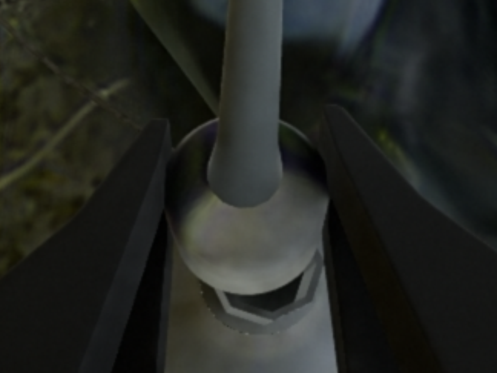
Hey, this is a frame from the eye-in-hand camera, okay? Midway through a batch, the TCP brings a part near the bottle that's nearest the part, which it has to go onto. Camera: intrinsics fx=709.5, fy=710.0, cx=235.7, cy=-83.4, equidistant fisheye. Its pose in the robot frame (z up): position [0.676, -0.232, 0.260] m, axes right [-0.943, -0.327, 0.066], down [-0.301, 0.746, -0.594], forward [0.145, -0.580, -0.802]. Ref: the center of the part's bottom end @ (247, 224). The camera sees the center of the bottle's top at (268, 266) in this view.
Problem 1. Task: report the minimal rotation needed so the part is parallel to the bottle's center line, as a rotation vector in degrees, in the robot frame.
[-5, -7, 0]

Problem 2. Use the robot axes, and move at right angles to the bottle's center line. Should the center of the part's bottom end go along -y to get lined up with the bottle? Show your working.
Move right ≈ 4.4 mm, along [-0.94, -0.33, 0.00]
Move toward the bottom of the picture ≈ 6.3 mm, along [-0.33, 0.94, 0.00]
y: 4.4 × -0.33 + 6.3 × 0.94 = 4.5 mm
Final answer: No

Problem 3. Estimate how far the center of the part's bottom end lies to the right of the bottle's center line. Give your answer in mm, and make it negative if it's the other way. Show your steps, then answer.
Bottom at (247, 224), bottle at (268, 266)
Gap along the axis ≈ 7.1 mm
Pushed straight on, it lands at (244, 232)
Its miss has a component of 24.5 px left
Scale that way ≈ 5.59 px/mm
Offset = 24.5 / 5.59 = 4.4 mm
Final answer: -4.4

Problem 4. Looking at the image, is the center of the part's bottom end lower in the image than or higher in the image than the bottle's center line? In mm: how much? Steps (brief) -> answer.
Bottom at (247, 224), bottle at (268, 266)
Gap along the axis ≈ 7.1 mm
Pushed straight on, it lands at (244, 232)
Its miss has a component of 33.8 px toward the top of the picture
Scale that way ≈ 5.34 px/mm
Offset = 33.8 / 5.34 = 6.3 mm
Final answer: 6.3 mm higher

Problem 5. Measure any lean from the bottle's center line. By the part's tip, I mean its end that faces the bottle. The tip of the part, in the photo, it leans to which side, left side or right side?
right

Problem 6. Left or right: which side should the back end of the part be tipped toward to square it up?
Right

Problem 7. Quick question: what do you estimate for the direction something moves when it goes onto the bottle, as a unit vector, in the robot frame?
[0.00, 0.00, -1.00]

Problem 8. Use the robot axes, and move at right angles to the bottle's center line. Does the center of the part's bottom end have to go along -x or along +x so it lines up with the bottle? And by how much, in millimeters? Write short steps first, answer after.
Move right ≈ 4.4 mm, along [-0.94, -0.33, 0.00]
Move toward the bottom of the picture ≈ 6.3 mm, along [-0.33, 0.94, 0.00]
x: 4.4 × -0.94 + 6.3 × -0.33 = -6.2 mm
Final answer: 6.2 mm -x

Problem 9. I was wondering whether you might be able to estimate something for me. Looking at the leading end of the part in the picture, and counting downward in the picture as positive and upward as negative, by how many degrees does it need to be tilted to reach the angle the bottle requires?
-7°

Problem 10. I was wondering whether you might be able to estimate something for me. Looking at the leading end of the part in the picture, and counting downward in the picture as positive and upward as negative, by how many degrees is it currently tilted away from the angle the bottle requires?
+7°

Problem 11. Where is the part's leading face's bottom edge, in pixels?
(247, 294)

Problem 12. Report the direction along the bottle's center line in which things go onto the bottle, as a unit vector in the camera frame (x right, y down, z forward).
[-0.07, 0.59, 0.80]

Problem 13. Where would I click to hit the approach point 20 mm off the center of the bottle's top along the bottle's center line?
(283, 247)
